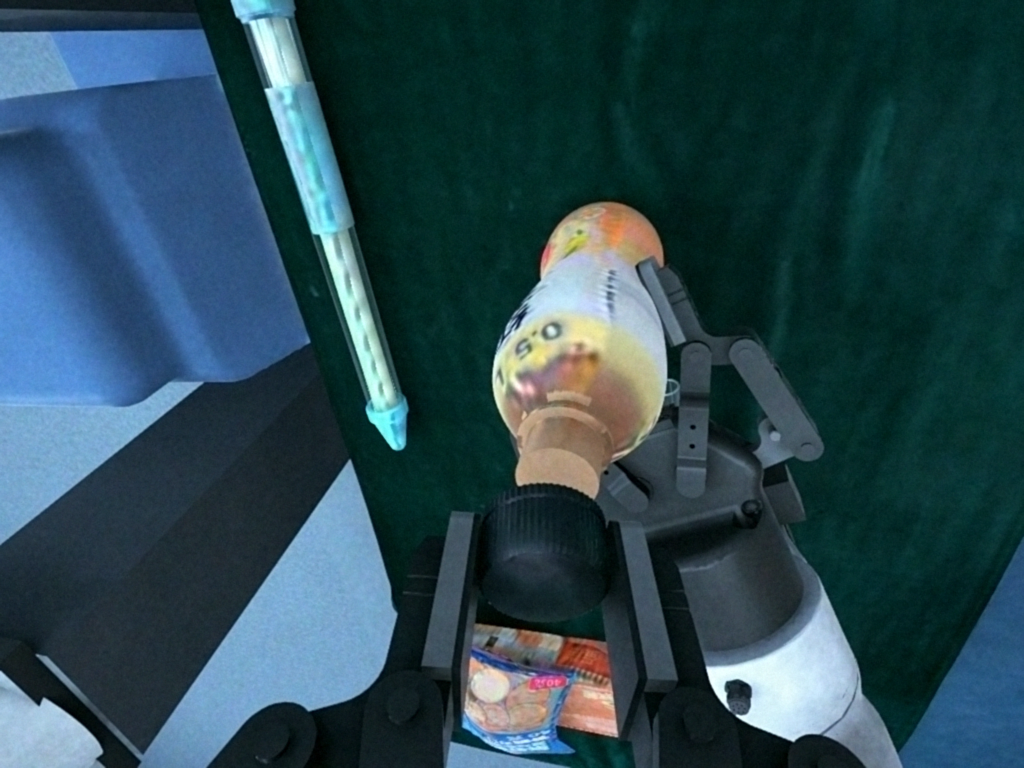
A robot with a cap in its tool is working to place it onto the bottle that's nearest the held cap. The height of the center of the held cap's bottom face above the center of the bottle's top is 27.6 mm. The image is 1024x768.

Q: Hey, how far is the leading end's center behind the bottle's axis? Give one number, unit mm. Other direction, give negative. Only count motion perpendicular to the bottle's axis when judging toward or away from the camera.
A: -11.5
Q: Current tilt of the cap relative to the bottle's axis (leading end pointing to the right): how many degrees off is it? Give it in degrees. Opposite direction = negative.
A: -10
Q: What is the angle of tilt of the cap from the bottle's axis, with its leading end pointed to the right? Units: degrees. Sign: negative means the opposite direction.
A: -10
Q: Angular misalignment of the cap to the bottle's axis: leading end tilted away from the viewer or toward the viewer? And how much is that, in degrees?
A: Toward, 2°
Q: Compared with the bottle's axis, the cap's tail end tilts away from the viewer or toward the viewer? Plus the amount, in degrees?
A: Away, 2°
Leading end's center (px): [542, 525]
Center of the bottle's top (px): [556, 481]
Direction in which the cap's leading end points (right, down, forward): [0.04, -0.60, 0.80]
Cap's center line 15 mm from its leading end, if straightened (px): [531, 577]
